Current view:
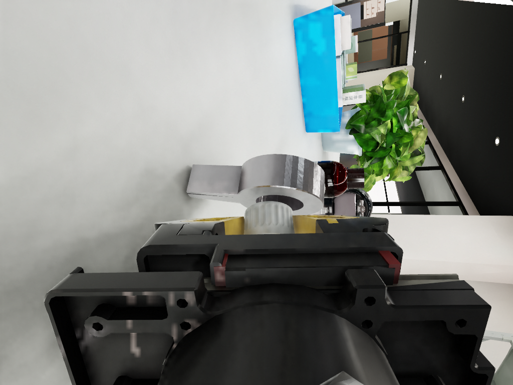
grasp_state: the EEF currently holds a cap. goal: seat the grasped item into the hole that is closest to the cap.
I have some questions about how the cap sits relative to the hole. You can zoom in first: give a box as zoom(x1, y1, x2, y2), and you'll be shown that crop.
zoom(200, 150, 320, 270)
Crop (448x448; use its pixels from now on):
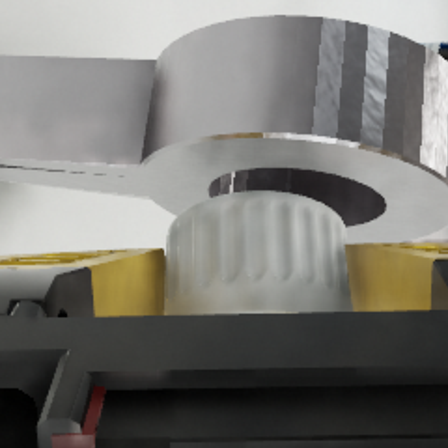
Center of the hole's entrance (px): x=296, y=200
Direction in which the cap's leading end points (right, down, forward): [-0.01, -0.86, 0.50]
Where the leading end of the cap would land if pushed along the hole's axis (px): x=260, y=185

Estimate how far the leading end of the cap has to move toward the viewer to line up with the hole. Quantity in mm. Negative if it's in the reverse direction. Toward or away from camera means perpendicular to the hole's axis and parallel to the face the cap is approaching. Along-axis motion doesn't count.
-6

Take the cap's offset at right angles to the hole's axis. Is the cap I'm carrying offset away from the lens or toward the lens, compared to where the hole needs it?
It's offset toward the lens.
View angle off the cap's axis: 63.9°
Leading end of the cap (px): x=255, y=228

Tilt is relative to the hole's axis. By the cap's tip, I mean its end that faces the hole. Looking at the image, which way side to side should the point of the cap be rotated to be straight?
Right

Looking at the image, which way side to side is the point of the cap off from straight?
Left
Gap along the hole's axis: 8 mm

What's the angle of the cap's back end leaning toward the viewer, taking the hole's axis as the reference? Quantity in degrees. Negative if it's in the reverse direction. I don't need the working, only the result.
+8.9

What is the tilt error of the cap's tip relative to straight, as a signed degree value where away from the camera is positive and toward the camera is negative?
+8.9°
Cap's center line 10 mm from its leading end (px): x=257, y=285

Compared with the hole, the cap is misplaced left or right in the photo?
Left

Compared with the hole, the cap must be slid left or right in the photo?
Right
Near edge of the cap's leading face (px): x=256, y=186
